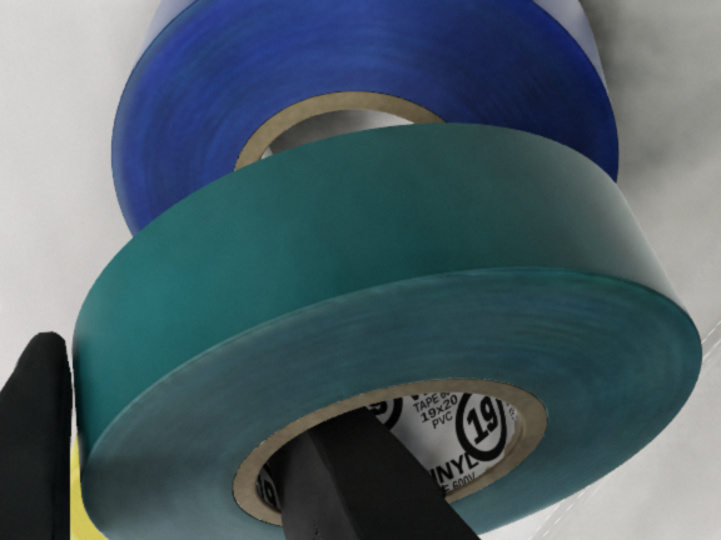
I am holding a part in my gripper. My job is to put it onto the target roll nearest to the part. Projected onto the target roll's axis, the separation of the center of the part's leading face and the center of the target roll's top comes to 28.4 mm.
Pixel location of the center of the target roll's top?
(354, 201)

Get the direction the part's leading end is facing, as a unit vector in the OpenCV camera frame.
[-0.17, -0.83, 0.53]

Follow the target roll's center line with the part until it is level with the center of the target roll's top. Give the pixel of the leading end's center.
(362, 198)

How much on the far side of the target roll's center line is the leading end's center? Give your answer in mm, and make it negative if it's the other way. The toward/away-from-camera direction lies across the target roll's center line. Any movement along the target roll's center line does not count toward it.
-0.7

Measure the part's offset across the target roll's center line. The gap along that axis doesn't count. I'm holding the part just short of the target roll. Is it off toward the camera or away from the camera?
It's off toward the camera.

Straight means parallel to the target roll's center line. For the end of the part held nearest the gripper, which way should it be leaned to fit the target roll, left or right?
left

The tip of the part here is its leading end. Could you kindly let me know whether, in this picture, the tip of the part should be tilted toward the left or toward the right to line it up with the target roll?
The tip should be tilted toward the right.

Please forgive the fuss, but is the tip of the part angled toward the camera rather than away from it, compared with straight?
Yes
